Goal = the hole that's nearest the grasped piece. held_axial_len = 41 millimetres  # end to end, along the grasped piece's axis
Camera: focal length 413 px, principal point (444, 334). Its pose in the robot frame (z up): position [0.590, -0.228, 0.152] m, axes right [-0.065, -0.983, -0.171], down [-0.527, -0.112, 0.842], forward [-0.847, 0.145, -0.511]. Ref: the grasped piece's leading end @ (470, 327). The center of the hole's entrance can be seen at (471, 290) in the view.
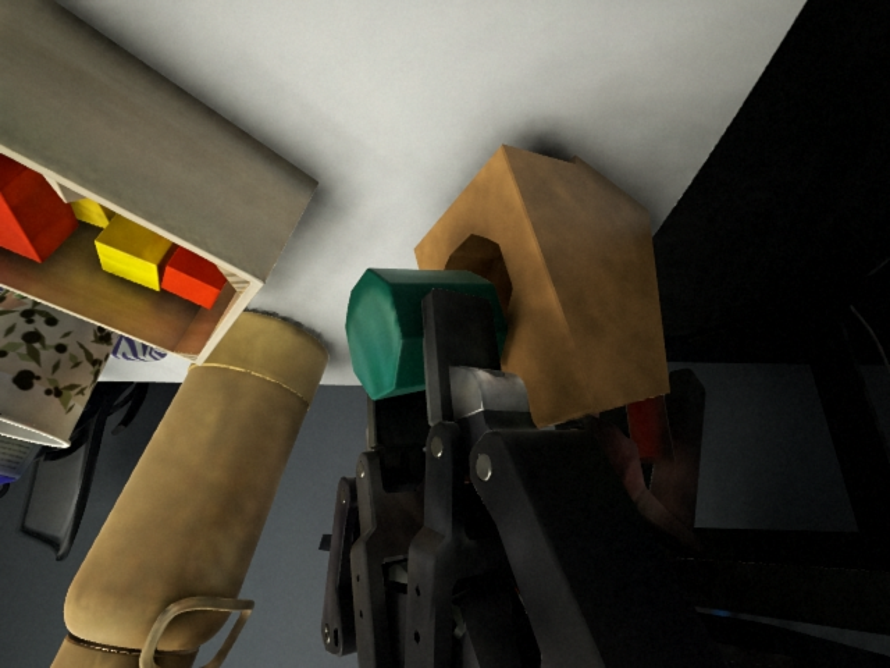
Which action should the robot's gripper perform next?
Shift the grasped piece 13.6 mm toward the top of the picture and 3.0 mm further from the camera. Then guide it straight in.

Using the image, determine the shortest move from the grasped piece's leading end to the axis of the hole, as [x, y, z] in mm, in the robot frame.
[5.9, 3.7, -12.1]

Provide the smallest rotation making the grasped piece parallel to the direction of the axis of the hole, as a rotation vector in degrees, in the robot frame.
[-1, 0, 0]

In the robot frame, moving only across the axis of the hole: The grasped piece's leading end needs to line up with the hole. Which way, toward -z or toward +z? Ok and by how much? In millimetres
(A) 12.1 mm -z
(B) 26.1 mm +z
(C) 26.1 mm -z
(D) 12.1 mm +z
A
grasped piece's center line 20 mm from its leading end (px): (424, 330)
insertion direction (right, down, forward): [0.83, -0.05, 0.56]
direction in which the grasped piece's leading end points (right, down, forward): [0.82, -0.06, 0.57]
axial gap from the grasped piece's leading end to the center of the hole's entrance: 3.3 mm
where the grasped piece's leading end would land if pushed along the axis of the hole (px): (477, 327)
